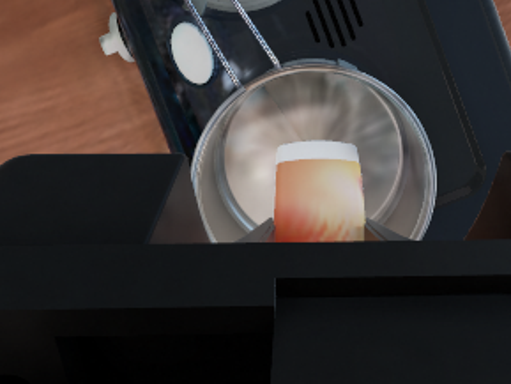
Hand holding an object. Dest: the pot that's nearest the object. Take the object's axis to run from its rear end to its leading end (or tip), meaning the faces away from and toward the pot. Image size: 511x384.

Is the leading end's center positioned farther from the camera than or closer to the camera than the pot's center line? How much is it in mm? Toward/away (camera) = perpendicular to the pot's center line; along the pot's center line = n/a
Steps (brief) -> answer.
Leading end at (316, 224), pot at (315, 187)
Gap along the axis ≈ 24.4 mm
Pushed straight in, it lands at (314, 188)
Its miss has a component of 1.3 px farther from the camera
Scale that way ≈ 2.48 px/mm
Offset = 1.3 / 2.48 = 0.5 mm
So: 0.5 mm farther

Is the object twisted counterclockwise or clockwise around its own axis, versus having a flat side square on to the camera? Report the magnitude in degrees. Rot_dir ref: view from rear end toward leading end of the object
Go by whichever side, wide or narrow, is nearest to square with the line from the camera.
3° clockwise

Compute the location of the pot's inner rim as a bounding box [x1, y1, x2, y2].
[198, 72, 429, 301]

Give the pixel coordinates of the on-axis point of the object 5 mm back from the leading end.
(317, 232)

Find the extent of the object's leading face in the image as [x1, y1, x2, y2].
[276, 138, 356, 311]

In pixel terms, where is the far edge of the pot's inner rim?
(320, 301)

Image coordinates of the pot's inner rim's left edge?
(197, 195)

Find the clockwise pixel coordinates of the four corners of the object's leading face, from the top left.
(276, 139), (355, 138), (356, 309), (276, 311)

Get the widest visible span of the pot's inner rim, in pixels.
233

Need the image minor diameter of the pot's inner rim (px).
226

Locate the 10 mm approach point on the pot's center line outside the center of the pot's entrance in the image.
(315, 200)

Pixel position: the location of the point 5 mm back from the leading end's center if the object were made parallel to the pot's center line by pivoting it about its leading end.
(317, 233)

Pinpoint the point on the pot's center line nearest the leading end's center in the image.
(316, 222)
